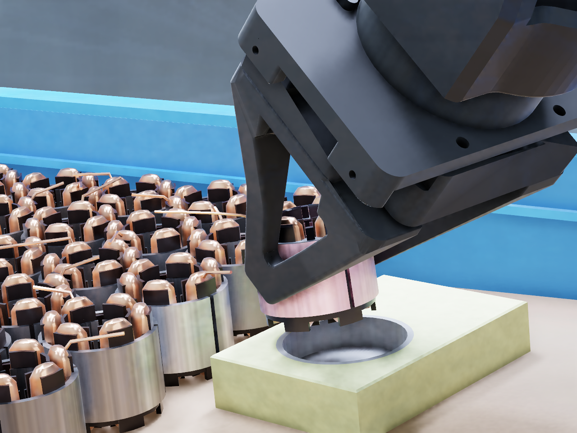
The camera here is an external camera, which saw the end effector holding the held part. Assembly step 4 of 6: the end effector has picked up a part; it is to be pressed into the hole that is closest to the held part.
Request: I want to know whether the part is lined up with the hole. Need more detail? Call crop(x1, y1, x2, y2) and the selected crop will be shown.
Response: crop(180, 153, 460, 433)
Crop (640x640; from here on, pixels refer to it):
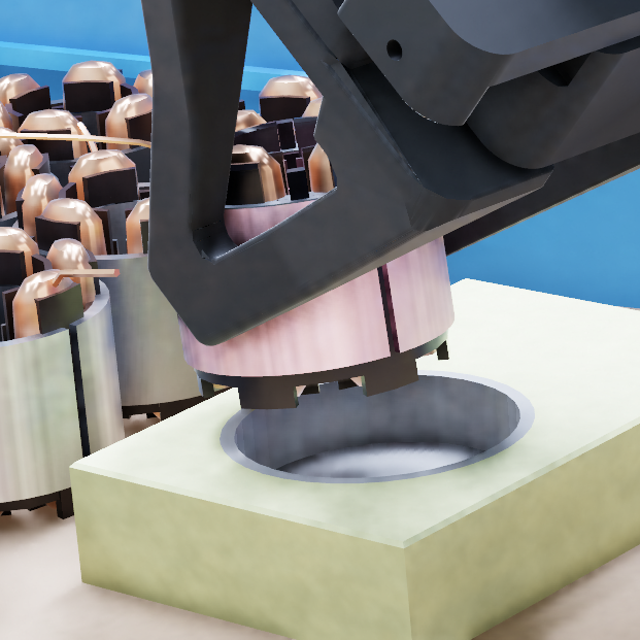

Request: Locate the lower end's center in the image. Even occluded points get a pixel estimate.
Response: [324, 371]

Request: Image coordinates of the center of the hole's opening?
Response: [377, 424]

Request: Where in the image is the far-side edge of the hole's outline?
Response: [371, 376]

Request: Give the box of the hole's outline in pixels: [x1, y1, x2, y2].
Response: [235, 375, 519, 477]

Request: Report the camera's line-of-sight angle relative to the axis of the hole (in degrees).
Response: 70

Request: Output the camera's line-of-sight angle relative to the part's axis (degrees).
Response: 75

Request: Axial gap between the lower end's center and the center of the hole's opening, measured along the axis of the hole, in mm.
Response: 7.2 mm

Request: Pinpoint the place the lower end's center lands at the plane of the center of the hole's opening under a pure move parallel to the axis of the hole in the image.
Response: [329, 420]

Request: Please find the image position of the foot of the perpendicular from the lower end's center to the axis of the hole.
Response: [372, 374]

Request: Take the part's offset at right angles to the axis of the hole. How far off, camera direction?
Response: 3.2 mm too far from the camera.

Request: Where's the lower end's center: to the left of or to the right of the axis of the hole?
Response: left

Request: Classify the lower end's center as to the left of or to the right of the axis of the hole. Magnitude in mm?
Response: 6.4 mm left

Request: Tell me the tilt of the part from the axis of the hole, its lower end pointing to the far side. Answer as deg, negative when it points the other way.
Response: -5
